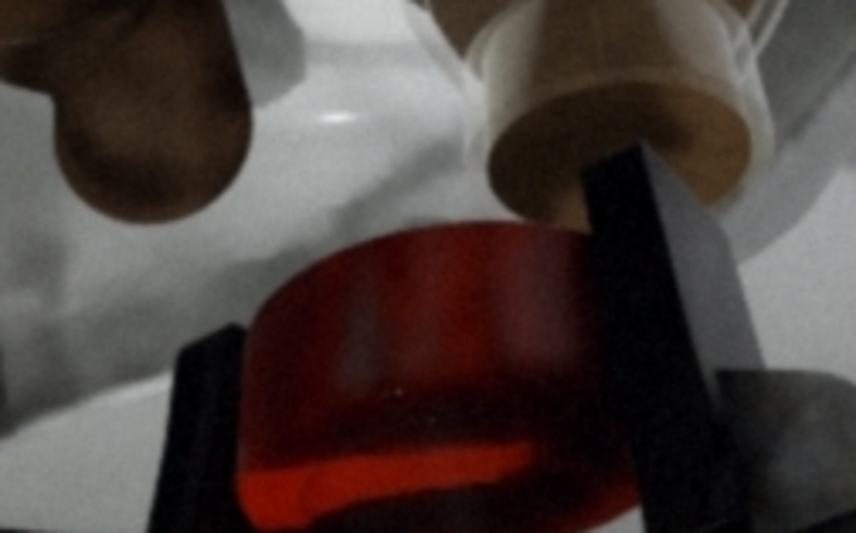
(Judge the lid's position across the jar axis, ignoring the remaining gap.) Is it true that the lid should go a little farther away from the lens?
Yes
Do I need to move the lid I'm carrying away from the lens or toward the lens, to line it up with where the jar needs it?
I need to move it away from the lens.
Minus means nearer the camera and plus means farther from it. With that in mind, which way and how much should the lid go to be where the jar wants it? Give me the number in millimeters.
+1.7 mm
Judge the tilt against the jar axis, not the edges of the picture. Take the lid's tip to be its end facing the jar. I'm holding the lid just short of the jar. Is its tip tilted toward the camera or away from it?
Away from the camera.
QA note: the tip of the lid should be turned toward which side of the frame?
Right
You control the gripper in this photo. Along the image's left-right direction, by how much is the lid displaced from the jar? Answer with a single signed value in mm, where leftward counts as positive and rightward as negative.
+19.7 mm
